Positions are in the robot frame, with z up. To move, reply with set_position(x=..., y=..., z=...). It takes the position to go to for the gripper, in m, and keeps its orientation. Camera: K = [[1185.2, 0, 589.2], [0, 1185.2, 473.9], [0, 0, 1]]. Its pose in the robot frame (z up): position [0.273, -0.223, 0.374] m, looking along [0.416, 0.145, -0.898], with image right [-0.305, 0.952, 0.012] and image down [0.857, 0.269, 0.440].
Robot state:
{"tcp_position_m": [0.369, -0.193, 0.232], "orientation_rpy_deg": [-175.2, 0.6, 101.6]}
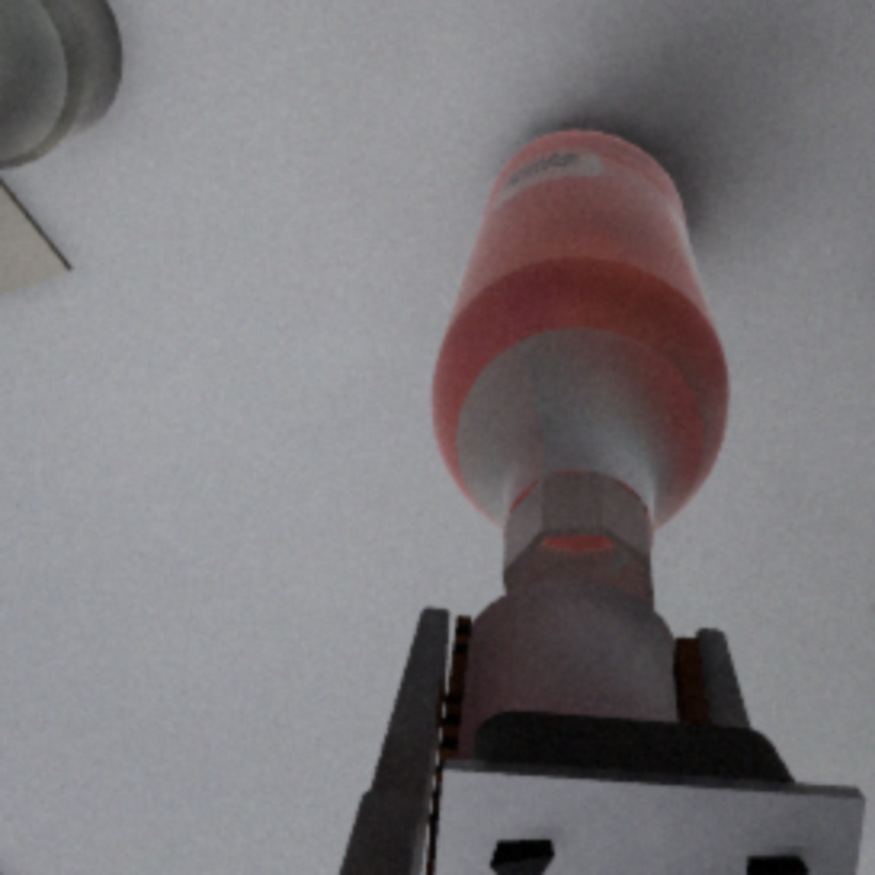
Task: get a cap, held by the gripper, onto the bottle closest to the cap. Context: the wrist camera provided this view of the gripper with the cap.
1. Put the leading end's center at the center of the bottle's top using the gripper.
set_position(x=0.366, y=-0.192, z=0.217)

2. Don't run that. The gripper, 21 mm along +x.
set_position(x=0.390, y=-0.193, z=0.232)
